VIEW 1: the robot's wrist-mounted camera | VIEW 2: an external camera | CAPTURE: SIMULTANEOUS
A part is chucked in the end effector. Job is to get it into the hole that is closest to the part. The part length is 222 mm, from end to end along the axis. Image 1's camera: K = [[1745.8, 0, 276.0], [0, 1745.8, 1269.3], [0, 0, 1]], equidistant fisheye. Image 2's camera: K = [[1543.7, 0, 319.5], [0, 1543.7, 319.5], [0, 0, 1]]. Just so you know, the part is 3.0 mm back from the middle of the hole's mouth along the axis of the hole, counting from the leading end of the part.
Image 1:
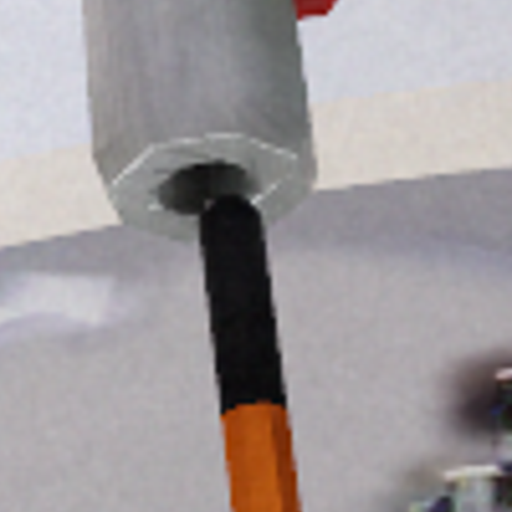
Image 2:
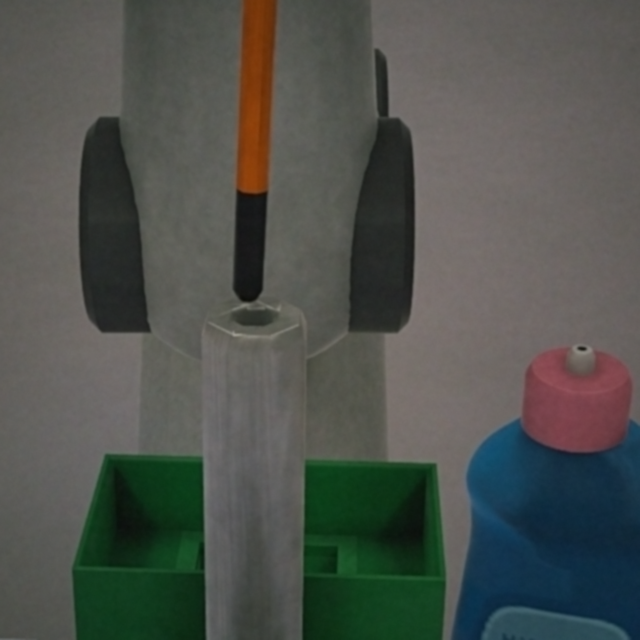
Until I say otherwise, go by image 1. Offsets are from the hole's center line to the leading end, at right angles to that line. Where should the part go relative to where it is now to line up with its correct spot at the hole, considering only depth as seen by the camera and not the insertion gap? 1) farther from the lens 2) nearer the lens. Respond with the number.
1
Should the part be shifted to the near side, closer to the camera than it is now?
No
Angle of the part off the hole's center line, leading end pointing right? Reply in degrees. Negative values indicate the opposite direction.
-1
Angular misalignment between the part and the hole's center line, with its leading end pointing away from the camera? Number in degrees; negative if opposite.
-2
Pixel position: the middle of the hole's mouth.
(209, 191)
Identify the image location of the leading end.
(227, 202)
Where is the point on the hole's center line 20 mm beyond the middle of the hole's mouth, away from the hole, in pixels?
(224, 338)
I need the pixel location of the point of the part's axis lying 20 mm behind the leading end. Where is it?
(246, 355)
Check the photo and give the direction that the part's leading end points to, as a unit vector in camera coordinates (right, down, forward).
[-0.11, -0.99, -0.05]
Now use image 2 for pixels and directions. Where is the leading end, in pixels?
(247, 299)
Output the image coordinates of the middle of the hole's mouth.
(254, 315)
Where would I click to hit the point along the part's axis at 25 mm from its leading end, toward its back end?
(251, 198)
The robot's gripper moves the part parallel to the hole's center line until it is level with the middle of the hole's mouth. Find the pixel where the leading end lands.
(247, 311)
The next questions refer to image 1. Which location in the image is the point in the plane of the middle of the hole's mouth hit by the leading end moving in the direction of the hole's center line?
(225, 180)
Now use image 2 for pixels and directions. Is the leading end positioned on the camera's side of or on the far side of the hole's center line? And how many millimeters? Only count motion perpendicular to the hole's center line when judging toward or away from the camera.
2.1 mm to the far side
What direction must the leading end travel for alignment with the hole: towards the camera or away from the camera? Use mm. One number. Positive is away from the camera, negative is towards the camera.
-2.1
